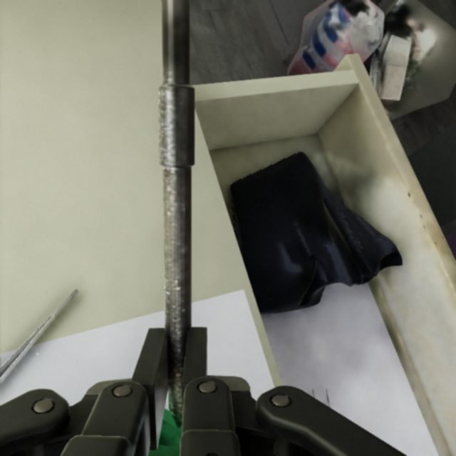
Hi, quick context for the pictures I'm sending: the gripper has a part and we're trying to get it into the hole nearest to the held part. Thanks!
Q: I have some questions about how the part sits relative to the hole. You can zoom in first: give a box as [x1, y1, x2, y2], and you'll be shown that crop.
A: [100, 306, 250, 456]
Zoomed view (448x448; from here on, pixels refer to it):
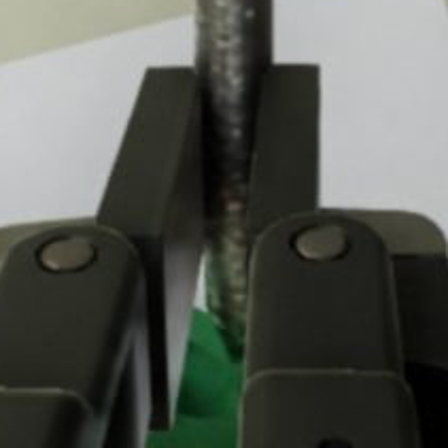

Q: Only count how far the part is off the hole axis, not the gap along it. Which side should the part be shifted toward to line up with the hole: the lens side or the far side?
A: the lens side

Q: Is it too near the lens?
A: No

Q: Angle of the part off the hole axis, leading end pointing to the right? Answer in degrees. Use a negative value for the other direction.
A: 24

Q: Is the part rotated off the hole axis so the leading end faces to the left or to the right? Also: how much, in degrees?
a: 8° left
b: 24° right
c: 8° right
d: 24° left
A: b

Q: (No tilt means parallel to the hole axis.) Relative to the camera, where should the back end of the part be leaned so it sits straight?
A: Away from the camera

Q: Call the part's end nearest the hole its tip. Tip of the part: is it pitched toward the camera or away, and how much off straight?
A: Away, 10°

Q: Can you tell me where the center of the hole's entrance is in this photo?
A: (182, 374)

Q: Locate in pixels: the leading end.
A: (236, 361)

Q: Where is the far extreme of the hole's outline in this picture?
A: (199, 344)

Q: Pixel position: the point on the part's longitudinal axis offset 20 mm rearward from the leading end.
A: (235, 216)

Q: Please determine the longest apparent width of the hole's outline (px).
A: 121

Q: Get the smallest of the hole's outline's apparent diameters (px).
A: 70

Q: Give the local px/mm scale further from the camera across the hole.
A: 4.9

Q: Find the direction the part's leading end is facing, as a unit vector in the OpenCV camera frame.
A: [-0.02, 0.97, 0.22]

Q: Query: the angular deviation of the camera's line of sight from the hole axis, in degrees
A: 58

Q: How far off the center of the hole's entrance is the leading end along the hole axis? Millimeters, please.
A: 1.1 mm

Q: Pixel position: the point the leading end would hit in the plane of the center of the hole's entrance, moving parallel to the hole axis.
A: (232, 368)

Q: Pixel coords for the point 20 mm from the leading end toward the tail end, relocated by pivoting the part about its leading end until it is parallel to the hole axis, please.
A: (307, 225)

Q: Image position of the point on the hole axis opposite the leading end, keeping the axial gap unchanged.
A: (186, 366)
